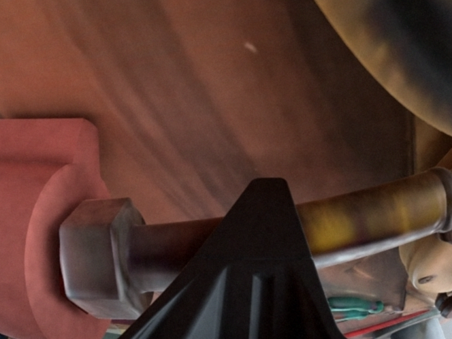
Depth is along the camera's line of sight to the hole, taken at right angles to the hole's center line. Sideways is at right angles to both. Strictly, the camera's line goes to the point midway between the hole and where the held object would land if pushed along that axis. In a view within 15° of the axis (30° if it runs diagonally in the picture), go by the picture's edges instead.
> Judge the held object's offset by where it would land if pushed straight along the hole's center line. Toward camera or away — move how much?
11 mm away from the camera.

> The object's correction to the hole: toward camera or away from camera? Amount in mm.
Away from camera, 11 mm.

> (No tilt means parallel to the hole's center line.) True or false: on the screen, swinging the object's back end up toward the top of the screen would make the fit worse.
True

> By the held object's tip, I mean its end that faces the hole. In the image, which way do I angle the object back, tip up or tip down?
Tip up
